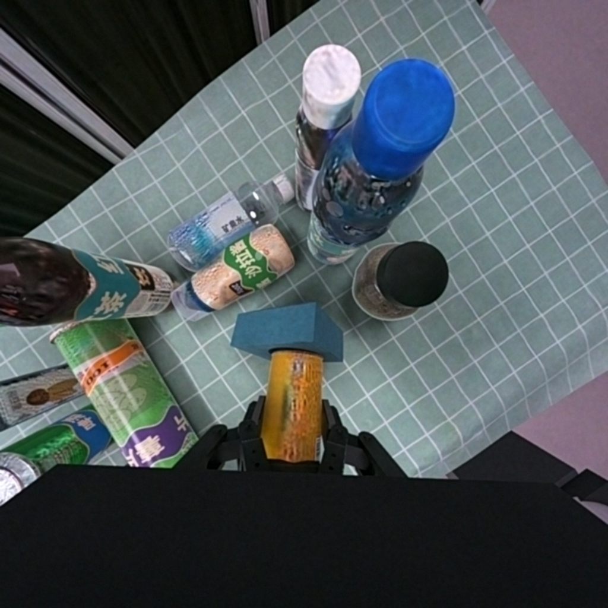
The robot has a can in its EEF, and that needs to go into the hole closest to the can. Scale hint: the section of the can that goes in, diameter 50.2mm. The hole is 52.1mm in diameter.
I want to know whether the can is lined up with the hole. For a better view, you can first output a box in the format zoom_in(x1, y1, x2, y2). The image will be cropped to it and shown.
zoom_in(220, 310, 400, 490)
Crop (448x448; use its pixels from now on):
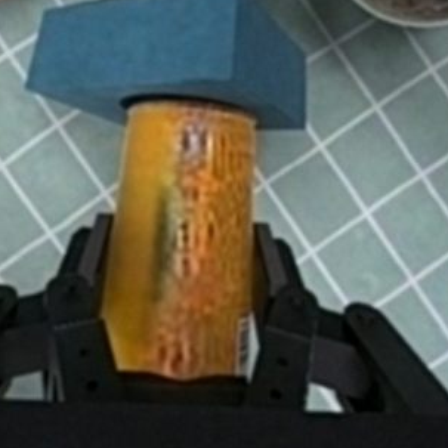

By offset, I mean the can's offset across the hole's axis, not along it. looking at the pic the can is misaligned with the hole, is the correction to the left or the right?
to the left

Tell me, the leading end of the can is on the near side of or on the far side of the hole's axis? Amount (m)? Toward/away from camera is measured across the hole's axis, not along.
Can't tell exactly from this view: probably between 0.0060 m to the near side and 0.0060 m to the far side. I'd look again from closer, or from another side.

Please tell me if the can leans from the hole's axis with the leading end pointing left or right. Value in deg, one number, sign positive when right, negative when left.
-1

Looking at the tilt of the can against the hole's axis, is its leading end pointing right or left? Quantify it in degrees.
1° left
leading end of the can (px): [192, 115]
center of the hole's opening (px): [184, 110]
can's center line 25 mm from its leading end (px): [186, 183]
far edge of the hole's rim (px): [183, 123]
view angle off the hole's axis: 78°
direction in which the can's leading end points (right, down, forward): [0.07, -0.90, 0.43]
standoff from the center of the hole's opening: 0.0014 m
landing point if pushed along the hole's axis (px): [192, 111]
